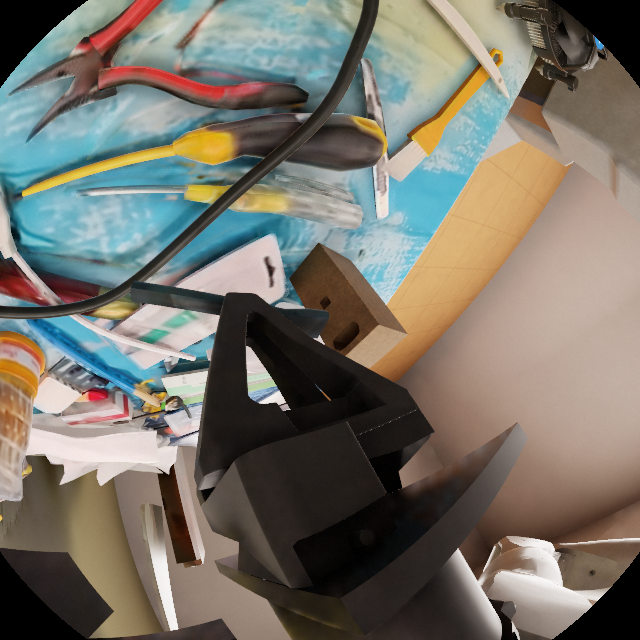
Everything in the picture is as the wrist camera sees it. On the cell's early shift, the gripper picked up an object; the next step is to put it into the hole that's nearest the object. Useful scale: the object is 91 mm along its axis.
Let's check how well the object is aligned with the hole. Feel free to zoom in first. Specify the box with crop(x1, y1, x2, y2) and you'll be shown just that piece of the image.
crop(270, 270, 400, 400)
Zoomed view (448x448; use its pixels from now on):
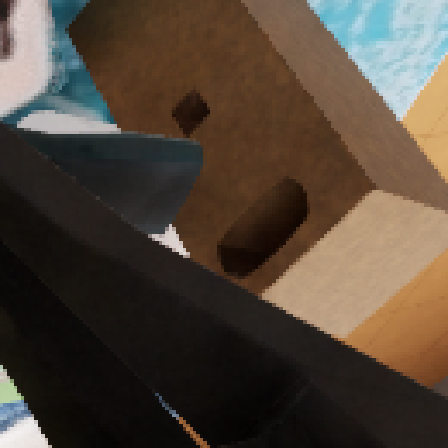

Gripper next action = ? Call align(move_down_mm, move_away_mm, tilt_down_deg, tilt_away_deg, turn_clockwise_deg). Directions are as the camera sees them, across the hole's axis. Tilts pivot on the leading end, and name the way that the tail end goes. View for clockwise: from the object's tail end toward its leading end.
align(3.2, 2.4, -4, -19, 0)
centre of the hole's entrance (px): [262, 229]
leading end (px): [180, 189]
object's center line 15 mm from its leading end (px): [86, 174]
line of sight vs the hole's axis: 37°
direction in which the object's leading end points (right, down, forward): [0.87, 0.15, 0.47]
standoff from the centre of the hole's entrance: 24.5 mm
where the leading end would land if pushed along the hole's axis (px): [277, 213]
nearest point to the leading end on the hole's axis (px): [163, 208]
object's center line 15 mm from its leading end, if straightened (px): [106, 171]
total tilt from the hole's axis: 19°
